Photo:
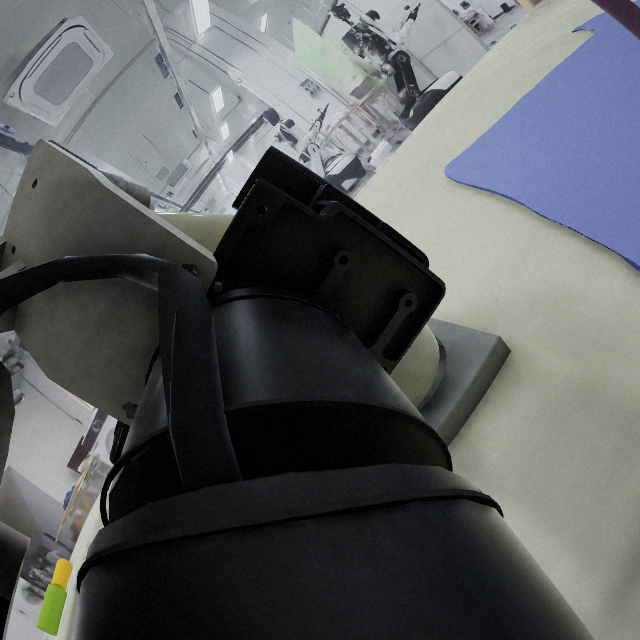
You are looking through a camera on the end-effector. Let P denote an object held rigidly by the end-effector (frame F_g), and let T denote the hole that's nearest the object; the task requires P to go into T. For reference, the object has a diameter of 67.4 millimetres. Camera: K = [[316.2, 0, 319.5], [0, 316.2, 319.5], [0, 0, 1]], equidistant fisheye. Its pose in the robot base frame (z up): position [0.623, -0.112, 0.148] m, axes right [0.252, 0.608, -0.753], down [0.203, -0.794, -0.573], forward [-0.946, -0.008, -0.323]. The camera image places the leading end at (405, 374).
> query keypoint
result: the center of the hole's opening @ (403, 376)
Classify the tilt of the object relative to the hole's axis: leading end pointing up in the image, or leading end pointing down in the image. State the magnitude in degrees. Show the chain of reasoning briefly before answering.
Leading end at (405, 374)
10 mm back along its center line: (393, 368)
If it were straight, that would be at (395, 366)
The difference has a component of 2.5 px down in the image
At about 1.64 px/mm, that's 2.5 / 1.64 = 1.5 mm
Its back end leans asin(1.5 / 10) = 9° that way, so its leading end points up in the image
Answer: Up, 9°
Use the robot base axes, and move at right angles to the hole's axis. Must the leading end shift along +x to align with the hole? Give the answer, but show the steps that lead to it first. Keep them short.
Move down in the image ≈ 1.5 mm, along [-0.02, -1.00, 0.00]
Move farther from the camera ≈ 13.3 mm, along [-1.00, 0.02, 0.00]
x: 1.5 × -0.02 + 13.3 × -1.0 = -13.3 mm
Answer: No
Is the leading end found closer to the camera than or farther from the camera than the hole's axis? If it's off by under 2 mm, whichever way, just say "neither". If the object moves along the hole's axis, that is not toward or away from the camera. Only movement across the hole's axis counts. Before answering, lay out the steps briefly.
Leading end at (405, 374), hole at (403, 376)
Gap along the axis ≈ 9.9 mm
Pushed straight in, it lands at (414, 382)
Its miss has a component of 12.3 px closer to the camera
Scale that way ≈ 0.92 px/mm
Offset = 12.3 / 0.92 = 13.4 mm
Answer: Closer
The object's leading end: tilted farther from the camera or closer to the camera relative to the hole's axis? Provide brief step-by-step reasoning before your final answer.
If it were straight, the object would be seen about 53° from end-on
It's seen about 59° from end-on
Its back end leans 59 - 53 = 6° farther from the camera, so its leading end points closer to the camera
Answer: Closer
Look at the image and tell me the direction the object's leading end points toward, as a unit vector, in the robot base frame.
[0.10, 0.15, -0.98]
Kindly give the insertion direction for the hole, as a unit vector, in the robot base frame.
[0.00, 0.00, -1.00]
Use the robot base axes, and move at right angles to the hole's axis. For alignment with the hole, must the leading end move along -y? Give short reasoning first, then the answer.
Move down in the image ≈ 1.5 mm, along [-0.02, -1.00, 0.00]
Move farther from the camera ≈ 13.3 mm, along [-1.00, 0.02, 0.00]
y: 1.5 × -1.0 + 13.3 × 0.02 = -1.2 mm
Answer: Yes
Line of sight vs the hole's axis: 53°
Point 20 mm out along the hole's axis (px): (384, 361)
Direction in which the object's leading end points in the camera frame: [0.86, 0.46, 0.23]
